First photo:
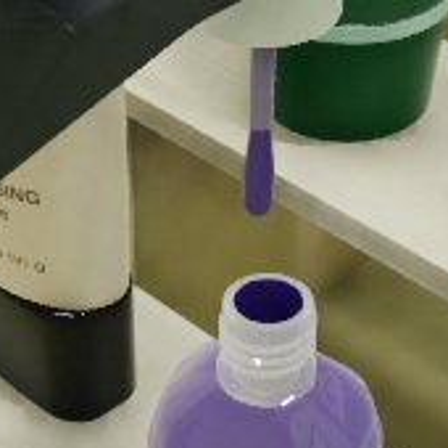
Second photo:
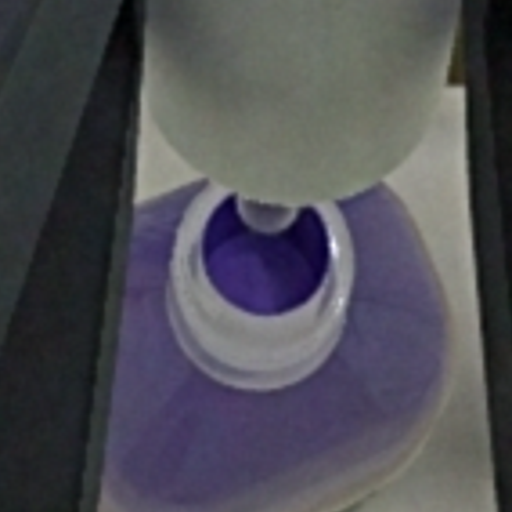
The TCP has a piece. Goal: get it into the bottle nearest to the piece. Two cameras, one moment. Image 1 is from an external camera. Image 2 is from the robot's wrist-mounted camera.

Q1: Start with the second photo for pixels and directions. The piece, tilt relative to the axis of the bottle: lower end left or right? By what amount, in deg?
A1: Right, 1°
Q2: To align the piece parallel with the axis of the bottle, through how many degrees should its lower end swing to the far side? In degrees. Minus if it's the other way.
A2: 1
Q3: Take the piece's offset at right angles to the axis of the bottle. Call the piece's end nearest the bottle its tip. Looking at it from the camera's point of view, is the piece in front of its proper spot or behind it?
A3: front
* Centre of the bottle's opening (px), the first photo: (268, 300)
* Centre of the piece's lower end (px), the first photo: (257, 210)
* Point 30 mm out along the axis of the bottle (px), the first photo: (274, 106)
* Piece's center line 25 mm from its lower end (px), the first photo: (264, 30)
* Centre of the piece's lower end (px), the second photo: (266, 208)
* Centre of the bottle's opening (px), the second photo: (266, 248)
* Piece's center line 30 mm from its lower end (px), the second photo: (293, 36)
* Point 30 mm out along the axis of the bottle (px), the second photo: (293, 110)
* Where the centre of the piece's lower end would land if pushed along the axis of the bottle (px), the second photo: (254, 271)
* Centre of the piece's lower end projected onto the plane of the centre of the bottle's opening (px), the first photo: (255, 303)
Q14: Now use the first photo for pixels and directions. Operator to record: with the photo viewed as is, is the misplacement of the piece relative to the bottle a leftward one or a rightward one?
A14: Leftward
